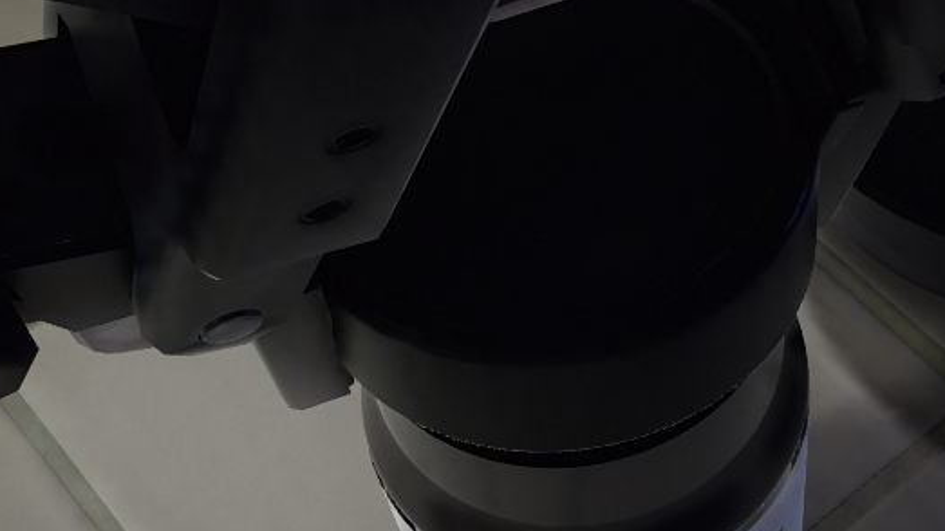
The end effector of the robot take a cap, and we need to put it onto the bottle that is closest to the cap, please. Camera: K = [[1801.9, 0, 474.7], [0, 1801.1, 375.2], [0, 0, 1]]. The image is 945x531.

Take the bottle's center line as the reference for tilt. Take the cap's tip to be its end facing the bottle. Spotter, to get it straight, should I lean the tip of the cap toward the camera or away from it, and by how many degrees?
Away from the camera, 6°
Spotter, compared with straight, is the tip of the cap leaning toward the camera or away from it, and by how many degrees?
Toward the camera, 6°
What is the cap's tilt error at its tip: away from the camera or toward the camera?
The tip is off by 6° toward the camera.
